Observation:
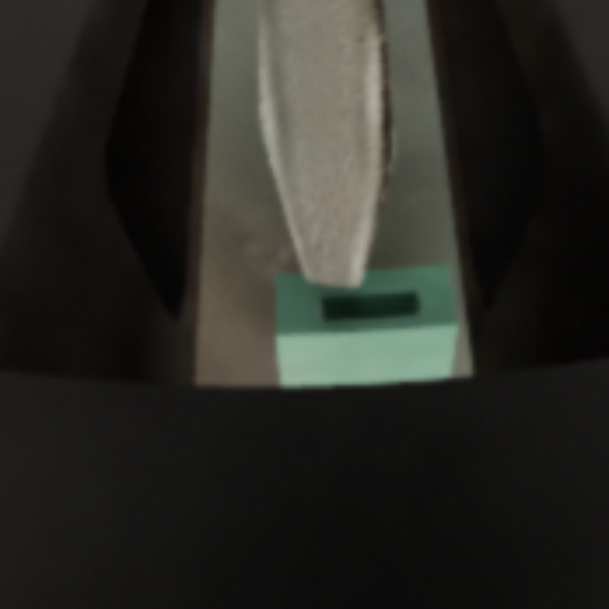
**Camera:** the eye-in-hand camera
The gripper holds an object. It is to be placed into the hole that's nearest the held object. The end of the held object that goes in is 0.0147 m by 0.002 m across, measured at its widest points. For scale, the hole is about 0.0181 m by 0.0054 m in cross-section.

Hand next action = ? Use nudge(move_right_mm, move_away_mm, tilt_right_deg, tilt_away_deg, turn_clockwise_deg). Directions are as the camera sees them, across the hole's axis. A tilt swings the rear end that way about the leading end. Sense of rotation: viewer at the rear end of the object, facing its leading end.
nudge(6.3, 3.5, 0, 4, -13)
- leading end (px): (333, 283)
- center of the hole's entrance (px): (369, 306)
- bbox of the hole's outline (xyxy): [318, 292, 420, 320]
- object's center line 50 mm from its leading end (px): (328, 135)
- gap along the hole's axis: 16.1 mm
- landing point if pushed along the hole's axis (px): (334, 322)
